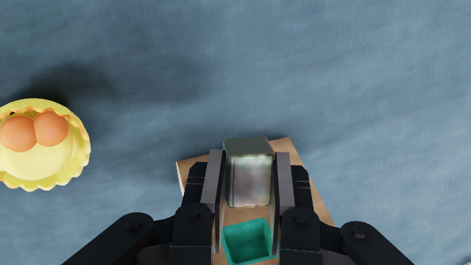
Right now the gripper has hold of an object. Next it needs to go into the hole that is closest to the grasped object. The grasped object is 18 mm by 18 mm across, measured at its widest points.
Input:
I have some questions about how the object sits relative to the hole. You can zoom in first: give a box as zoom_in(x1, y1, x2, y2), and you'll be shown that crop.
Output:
zoom_in(180, 85, 360, 265)
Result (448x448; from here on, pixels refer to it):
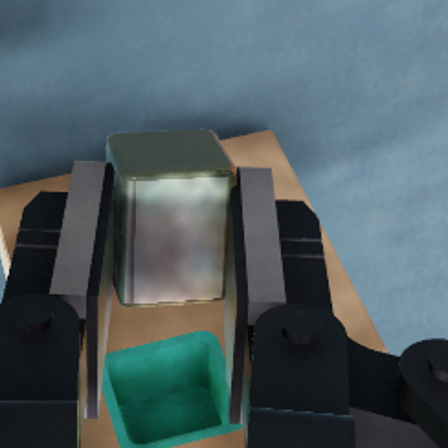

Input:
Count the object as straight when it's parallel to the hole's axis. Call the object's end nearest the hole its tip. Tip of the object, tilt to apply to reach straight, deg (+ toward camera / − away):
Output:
-20°

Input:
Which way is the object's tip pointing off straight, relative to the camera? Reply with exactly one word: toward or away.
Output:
toward

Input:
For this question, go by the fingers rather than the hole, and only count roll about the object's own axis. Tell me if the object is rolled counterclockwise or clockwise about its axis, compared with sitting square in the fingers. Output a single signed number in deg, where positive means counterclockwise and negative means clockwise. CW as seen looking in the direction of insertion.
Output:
+12

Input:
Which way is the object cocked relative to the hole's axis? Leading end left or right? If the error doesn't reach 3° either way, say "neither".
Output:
Left

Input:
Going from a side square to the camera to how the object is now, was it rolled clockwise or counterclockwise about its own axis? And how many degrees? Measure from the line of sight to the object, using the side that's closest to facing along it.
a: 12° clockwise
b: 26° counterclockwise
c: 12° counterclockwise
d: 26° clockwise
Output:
c

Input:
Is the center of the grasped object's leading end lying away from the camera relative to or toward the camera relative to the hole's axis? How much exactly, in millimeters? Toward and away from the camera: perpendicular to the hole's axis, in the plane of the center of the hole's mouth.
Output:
0 mm

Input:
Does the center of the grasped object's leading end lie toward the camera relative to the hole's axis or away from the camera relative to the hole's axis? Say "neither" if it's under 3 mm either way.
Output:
neither

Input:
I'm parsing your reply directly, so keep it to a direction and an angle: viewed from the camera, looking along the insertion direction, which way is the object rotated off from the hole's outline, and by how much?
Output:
clockwise 5°

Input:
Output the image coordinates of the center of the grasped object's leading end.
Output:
(166, 280)

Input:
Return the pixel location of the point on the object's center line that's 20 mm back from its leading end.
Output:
(169, 167)

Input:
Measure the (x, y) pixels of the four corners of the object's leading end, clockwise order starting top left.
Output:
(102, 258), (208, 251), (233, 303), (120, 310)

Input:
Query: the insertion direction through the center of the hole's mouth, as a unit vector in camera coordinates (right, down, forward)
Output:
[0.05, 0.75, 0.66]

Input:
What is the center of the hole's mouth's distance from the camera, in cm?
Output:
24.4 cm

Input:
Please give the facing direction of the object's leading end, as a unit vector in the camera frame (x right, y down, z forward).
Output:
[-0.02, 0.93, 0.36]

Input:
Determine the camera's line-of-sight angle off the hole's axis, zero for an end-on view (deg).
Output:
37°

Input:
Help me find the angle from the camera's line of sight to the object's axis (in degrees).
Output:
62°

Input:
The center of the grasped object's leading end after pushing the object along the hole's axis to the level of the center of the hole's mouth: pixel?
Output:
(171, 388)

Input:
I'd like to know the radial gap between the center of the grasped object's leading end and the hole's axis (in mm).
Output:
1 mm
